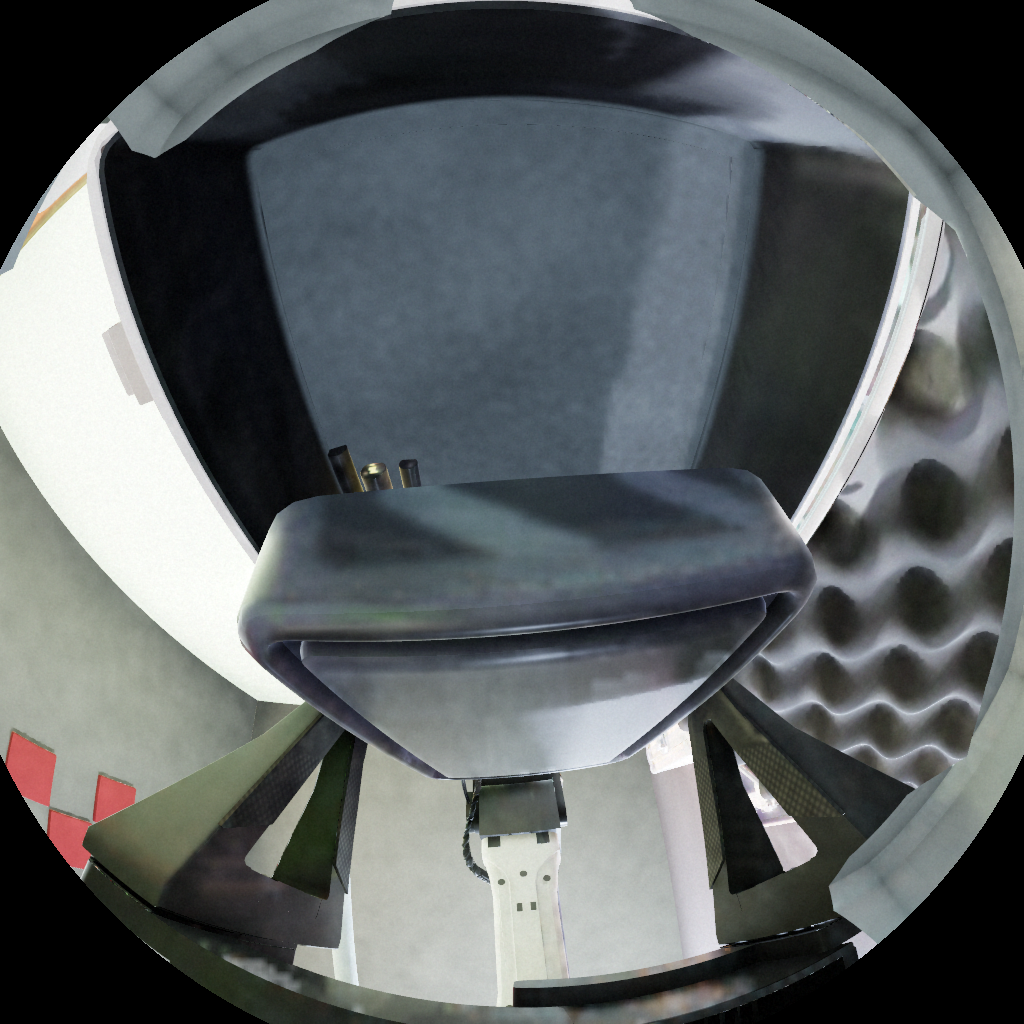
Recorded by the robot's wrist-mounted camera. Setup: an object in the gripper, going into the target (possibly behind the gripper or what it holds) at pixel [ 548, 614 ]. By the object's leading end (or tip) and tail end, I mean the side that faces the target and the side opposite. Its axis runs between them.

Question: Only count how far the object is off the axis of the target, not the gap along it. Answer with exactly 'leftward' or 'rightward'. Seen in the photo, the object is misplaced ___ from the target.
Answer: leftward

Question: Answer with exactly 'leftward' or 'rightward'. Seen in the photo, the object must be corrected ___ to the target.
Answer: rightward

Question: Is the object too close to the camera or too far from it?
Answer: Too far
